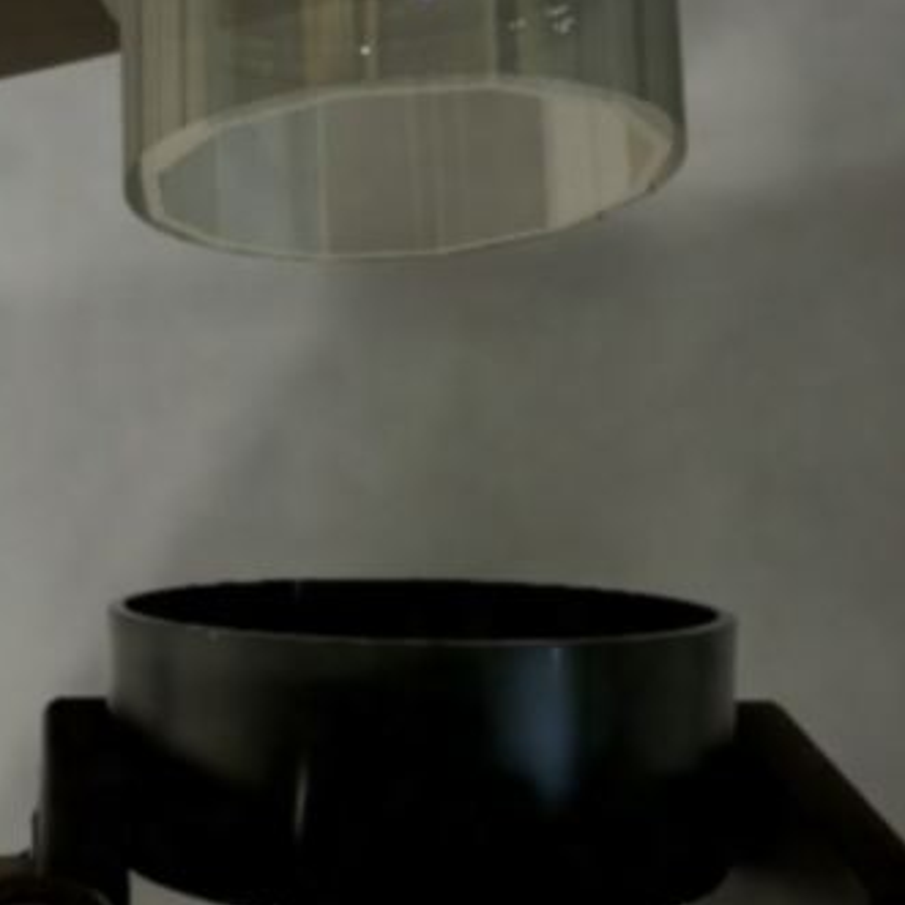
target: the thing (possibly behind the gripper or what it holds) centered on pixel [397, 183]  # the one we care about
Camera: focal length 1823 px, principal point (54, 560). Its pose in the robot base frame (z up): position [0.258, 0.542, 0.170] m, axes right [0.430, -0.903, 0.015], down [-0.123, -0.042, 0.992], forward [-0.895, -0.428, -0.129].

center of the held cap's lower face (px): (411, 605)
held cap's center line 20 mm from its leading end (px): (408, 827)
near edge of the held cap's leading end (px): (408, 643)
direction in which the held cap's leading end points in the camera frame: [0.00, -1.00, -0.08]
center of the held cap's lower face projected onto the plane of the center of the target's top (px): (394, 176)
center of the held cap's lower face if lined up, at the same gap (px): (414, 607)
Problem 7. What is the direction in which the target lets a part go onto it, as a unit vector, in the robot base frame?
[0.00, 0.00, -1.00]
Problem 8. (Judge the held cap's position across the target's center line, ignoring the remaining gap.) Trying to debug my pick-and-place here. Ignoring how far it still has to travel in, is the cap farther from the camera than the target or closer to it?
Closer
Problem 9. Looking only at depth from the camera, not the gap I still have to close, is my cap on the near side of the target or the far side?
It's on the near side.
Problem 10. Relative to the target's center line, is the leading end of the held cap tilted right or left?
right
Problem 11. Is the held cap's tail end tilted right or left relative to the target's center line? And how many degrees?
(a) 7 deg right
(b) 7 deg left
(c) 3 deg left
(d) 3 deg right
c
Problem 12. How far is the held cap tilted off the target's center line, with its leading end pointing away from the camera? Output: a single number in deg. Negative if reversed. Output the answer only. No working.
-12
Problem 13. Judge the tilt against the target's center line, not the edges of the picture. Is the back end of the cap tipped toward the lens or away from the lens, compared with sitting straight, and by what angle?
Away from the lens, 12°
